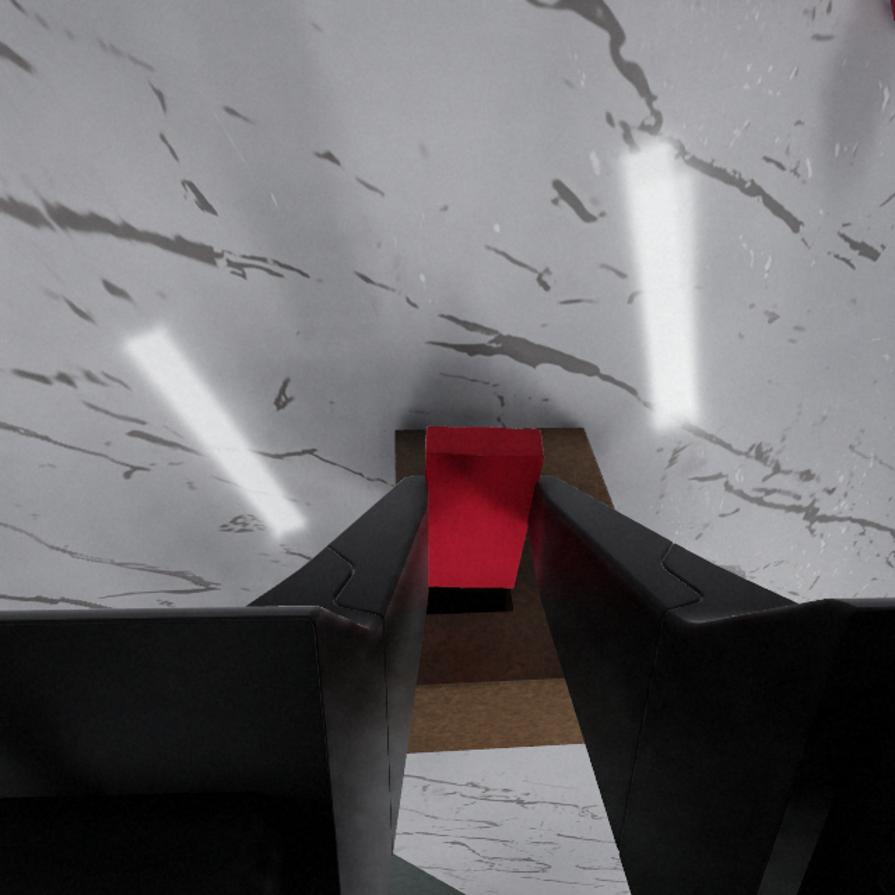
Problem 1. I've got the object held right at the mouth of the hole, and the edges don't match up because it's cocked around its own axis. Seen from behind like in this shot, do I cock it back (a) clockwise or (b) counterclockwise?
b

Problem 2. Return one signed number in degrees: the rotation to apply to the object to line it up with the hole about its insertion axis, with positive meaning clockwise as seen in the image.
-4

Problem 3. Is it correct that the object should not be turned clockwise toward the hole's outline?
Yes

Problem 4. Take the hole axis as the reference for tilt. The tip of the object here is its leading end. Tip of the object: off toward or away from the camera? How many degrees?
Away, 7°

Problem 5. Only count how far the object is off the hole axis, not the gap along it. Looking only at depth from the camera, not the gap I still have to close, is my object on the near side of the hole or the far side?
It's on the near side.

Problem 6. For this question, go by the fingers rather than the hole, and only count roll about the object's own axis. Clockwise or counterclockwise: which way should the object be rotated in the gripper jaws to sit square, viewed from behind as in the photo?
Counterclockwise

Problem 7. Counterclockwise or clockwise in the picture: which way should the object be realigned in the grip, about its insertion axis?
counterclockwise
